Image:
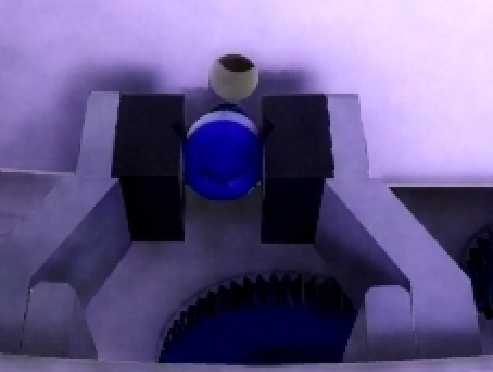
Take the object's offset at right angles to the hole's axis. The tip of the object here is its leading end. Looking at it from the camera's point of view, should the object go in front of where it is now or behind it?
front

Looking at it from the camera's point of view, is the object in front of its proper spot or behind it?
behind

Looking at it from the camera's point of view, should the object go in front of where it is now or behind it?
front

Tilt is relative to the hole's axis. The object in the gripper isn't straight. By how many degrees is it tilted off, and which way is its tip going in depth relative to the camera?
15°, tip away from the camera

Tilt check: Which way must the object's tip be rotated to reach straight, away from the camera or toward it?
The tip must be rotated 15° toward the camera.
